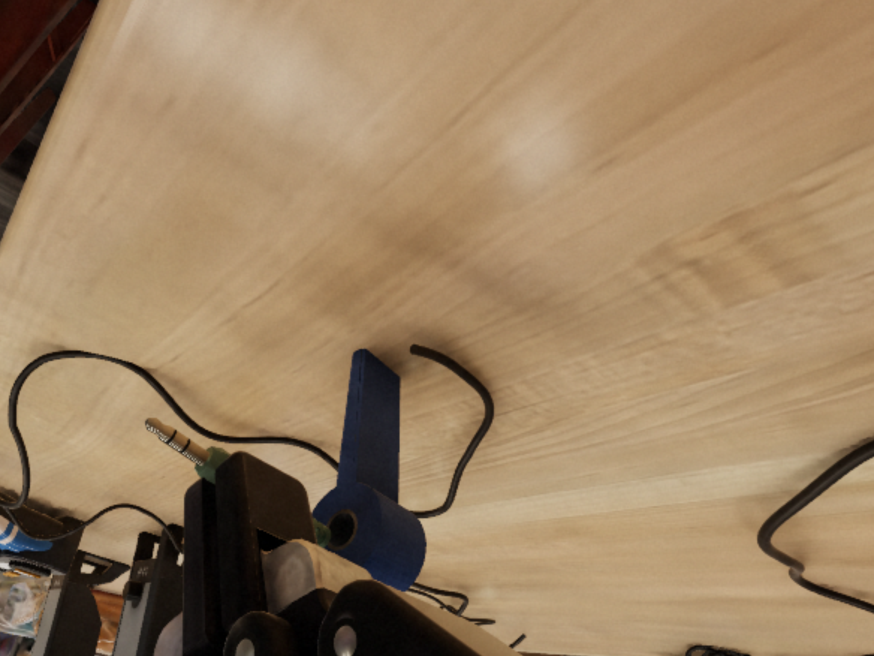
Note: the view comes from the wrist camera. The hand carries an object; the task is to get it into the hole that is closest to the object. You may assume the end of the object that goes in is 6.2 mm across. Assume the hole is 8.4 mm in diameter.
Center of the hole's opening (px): [340, 529]
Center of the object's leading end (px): [322, 539]
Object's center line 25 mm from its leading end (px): [244, 486]
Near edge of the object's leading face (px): [329, 542]
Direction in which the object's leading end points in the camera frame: [0.69, 0.57, 0.45]
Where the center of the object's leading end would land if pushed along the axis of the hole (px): [329, 542]
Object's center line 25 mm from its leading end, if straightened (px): [245, 501]
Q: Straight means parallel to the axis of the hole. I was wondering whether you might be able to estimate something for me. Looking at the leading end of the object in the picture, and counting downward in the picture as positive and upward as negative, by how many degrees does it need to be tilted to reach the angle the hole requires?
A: -6°
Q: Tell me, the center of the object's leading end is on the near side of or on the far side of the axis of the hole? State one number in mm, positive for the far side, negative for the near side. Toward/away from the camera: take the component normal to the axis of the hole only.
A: 1.7
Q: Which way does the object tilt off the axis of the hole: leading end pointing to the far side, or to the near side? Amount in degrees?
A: 8° to the near side
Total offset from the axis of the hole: 4.2 mm
